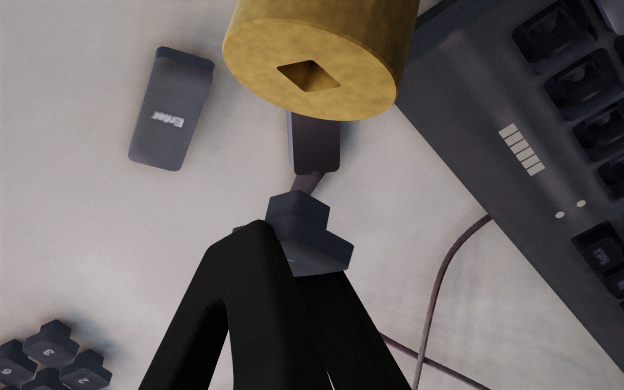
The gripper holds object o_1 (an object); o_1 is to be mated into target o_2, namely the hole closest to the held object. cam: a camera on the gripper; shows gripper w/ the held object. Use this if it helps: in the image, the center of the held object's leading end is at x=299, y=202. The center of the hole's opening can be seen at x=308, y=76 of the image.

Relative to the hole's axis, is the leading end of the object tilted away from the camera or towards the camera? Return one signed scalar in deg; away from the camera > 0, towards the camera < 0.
5
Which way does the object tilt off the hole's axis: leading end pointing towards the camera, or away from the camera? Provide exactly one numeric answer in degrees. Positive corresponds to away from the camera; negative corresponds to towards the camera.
5
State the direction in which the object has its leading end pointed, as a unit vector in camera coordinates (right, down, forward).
[0.18, -0.89, 0.41]
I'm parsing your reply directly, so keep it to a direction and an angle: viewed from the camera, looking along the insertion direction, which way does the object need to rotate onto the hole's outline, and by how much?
clockwise 8°
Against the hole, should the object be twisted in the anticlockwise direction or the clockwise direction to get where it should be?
clockwise
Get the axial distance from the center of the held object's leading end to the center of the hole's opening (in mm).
24 mm
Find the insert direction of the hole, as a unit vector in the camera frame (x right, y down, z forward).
[0.25, -0.91, 0.33]
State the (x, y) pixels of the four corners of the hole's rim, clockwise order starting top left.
x=274, y=67, x=312, y=59, x=342, y=86, x=305, y=92
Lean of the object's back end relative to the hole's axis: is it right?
yes
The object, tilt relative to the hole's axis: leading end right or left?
left
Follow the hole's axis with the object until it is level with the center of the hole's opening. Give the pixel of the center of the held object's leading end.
x=330, y=91
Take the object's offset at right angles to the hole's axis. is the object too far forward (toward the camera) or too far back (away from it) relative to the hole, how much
too far back, 3 mm
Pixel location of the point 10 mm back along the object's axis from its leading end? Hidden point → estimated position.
x=289, y=252
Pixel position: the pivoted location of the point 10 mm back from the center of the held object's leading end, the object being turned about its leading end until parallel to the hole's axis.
x=285, y=253
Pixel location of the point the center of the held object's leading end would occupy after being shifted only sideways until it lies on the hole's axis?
x=275, y=190
